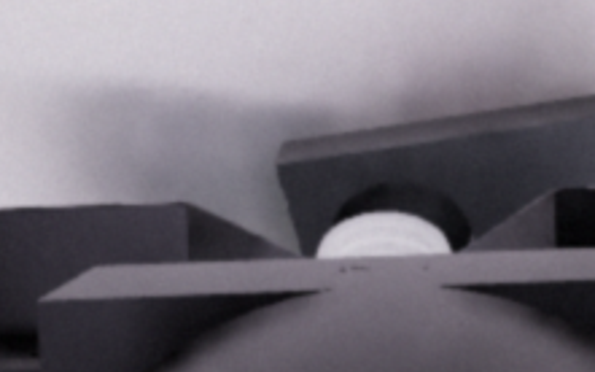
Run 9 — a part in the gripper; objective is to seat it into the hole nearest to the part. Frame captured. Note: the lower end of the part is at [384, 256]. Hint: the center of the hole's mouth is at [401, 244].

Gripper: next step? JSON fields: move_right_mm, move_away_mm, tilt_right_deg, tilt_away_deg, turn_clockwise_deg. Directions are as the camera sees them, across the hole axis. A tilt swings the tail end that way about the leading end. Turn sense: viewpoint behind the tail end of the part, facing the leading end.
{"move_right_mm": 3.5, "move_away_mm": -0.5, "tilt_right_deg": -6, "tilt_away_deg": -14, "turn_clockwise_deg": 0}

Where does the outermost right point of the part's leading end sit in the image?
[450, 258]

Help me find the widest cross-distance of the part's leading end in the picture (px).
134 px

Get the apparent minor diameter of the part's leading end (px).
88 px

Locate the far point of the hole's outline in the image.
[394, 301]

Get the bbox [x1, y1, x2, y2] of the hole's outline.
[330, 181, 473, 301]

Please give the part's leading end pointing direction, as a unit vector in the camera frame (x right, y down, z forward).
[-0.04, -0.63, 0.77]

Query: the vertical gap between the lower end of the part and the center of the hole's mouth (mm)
4.7 mm

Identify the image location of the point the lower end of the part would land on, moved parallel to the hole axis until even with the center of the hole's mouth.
[385, 244]

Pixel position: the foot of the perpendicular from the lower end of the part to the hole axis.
[400, 256]
